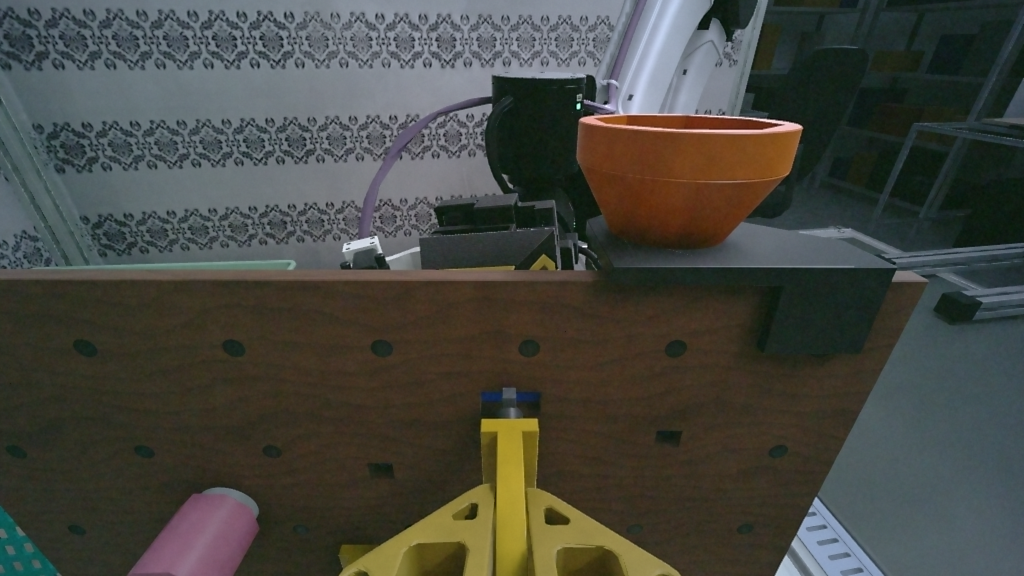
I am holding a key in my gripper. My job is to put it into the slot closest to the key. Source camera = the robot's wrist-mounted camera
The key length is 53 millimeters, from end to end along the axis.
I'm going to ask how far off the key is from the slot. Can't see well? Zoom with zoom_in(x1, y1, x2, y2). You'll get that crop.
zoom_in(360, 276, 660, 576)
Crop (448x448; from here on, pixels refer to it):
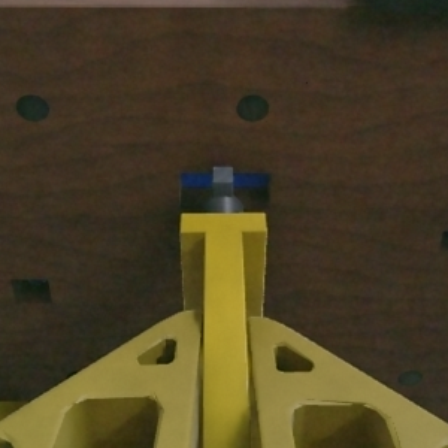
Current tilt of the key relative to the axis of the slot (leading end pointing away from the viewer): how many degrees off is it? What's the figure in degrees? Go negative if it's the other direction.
-3
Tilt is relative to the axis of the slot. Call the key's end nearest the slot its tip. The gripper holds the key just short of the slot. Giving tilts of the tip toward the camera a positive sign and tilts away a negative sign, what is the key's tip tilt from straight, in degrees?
+3°
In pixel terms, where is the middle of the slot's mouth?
[224, 191]
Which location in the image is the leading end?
[222, 195]
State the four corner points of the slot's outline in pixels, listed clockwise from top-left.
[178, 173], [271, 173], [269, 207], [180, 207]
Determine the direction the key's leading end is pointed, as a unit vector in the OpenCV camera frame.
[-0.02, -0.52, 0.85]
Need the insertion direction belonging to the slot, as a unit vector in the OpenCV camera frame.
[0.00, -0.47, 0.88]
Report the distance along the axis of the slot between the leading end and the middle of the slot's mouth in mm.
1.1 mm
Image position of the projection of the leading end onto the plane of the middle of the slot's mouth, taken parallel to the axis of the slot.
[222, 191]
